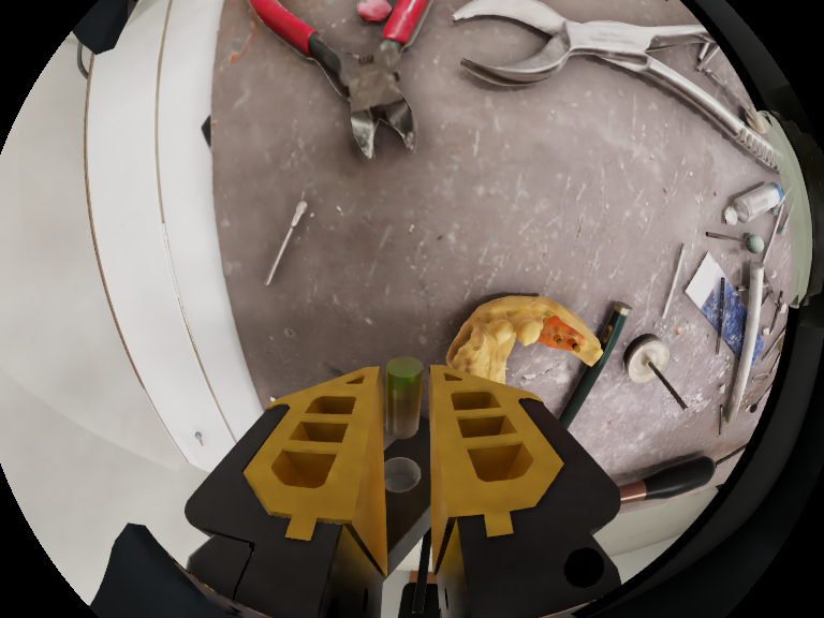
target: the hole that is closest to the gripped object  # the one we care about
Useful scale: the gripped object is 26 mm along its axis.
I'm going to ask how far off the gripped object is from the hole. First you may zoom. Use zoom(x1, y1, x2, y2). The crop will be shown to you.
zoom(290, 350, 490, 550)
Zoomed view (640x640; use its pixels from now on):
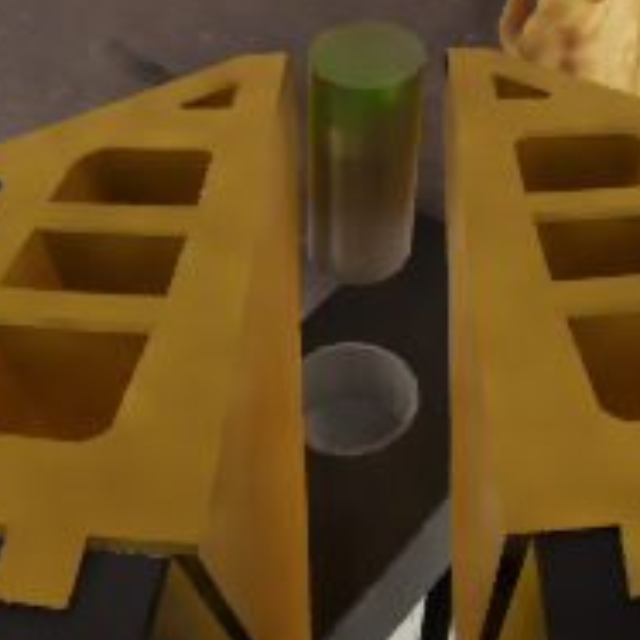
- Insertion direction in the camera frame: [-0.04, 0.91, 0.41]
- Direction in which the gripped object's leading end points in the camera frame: [-0.04, 0.92, 0.39]
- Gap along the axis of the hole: 23.5 mm
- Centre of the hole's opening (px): x=348, y=397
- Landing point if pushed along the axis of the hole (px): x=355, y=369
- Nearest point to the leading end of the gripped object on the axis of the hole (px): x=351, y=276

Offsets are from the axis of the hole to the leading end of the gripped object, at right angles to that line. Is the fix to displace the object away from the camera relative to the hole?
No

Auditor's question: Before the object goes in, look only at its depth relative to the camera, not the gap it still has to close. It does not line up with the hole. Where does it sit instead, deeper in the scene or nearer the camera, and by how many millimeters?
Deeper in the scene, 4.5 mm
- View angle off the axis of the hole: 35°
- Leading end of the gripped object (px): x=359, y=247
